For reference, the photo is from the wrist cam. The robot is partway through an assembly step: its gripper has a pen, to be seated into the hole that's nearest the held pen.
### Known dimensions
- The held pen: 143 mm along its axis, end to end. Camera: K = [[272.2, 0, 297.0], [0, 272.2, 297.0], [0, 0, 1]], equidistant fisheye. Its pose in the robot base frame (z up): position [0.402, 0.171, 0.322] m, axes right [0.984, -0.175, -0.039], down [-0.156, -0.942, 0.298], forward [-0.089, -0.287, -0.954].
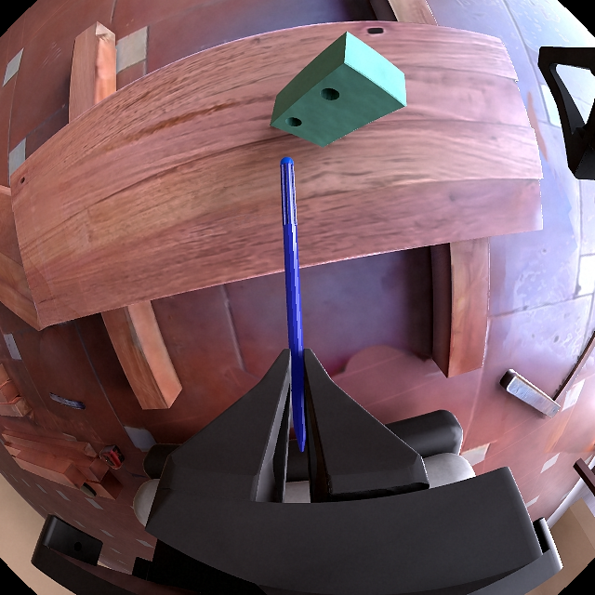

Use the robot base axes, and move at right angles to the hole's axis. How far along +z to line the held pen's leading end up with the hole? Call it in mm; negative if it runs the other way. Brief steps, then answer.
Move right ≈ 0.3 mm, along [0.94, -0.32, -0.11]
Move farther from the camera ≈ 7.5 mm, along [-0.19, -0.23, -0.96]
z: 0.3 × -0.11 + 7.5 × -0.96 = -7.2 mm
=> -7.2
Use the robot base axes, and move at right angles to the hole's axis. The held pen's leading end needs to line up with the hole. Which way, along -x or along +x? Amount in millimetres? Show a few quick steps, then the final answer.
Move right ≈ 0.3 mm, along [0.94, -0.32, -0.11]
Move farther from the camera ≈ 7.5 mm, along [-0.19, -0.23, -0.96]
x: 0.3 × 0.94 + 7.5 × -0.19 = -1.1 mm
=> -x, 1.1 mm
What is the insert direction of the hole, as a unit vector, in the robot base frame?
[0.28, 0.92, -0.28]
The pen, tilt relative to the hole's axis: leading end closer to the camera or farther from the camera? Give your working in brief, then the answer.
If it were straight, the pen would be seen about 63° from end-on
It's seen about 56° from end-on
Its back end leans 63 - 56 = 7° closer to the camera, so its leading end points farther from the camera
=> farther
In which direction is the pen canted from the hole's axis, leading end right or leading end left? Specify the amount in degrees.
left, 10°
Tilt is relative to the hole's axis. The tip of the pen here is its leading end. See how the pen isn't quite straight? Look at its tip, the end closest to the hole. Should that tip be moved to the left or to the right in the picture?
Right
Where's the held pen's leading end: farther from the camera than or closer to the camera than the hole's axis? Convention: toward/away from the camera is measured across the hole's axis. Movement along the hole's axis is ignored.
closer
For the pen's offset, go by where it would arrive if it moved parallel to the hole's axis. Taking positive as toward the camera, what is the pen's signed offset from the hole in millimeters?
+7.5 mm
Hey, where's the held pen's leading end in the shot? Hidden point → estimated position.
[286, 159]
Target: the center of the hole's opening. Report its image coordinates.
[293, 122]
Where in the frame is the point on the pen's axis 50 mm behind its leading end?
[291, 253]
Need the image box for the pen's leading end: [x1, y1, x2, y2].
[279, 156, 293, 163]
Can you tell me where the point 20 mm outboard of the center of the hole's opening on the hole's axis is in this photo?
[288, 150]
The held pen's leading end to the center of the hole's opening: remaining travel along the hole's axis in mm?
29.8 mm
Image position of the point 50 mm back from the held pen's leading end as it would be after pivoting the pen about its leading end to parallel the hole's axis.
[272, 254]
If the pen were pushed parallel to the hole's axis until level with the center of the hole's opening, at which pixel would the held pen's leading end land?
[294, 114]
